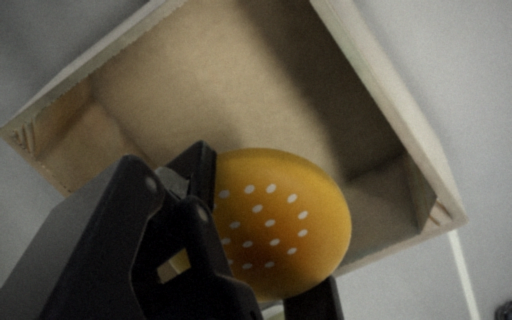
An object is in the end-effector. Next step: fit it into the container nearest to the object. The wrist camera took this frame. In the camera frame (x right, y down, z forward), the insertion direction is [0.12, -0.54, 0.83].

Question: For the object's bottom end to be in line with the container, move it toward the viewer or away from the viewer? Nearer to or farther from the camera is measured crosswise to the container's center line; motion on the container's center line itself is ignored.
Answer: Toward
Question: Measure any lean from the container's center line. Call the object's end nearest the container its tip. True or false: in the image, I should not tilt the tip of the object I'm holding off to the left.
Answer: True
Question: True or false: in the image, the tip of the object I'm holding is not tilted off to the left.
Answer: False
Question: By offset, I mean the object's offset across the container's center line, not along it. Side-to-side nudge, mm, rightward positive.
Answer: -13.2 mm
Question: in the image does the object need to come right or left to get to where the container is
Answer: left
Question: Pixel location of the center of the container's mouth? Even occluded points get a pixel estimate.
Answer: (230,177)
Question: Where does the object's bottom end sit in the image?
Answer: (255,222)
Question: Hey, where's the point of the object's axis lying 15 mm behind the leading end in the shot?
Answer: (255,250)
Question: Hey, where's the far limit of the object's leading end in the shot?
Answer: (239,284)
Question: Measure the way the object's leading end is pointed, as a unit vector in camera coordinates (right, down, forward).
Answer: [0.00, -0.56, 0.83]
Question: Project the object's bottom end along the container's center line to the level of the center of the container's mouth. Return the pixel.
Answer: (259,199)
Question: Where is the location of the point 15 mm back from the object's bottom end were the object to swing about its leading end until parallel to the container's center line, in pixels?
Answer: (250,249)
